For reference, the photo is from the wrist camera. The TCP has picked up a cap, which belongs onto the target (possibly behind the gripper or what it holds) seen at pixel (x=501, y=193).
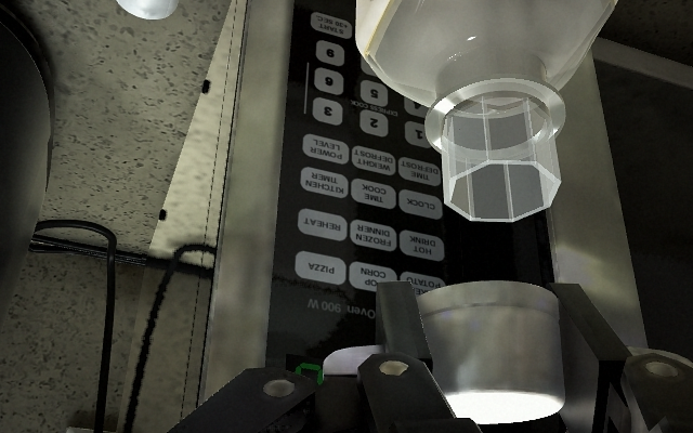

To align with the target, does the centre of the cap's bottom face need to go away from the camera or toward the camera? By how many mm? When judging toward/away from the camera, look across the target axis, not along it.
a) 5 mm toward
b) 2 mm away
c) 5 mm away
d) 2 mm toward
d
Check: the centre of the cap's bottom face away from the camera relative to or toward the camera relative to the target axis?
away
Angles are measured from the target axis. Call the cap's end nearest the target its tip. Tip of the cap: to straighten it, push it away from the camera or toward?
Away
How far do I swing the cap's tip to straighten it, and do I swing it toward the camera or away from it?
5°, away from the camera
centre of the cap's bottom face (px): [481, 307]
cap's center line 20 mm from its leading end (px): [488, 402]
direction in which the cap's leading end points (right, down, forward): [0.00, -0.90, 0.44]
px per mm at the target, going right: 4.5
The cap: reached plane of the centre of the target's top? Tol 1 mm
no
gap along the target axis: 27 mm
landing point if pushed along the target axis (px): [473, 199]
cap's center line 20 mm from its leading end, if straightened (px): [488, 399]
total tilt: 5°
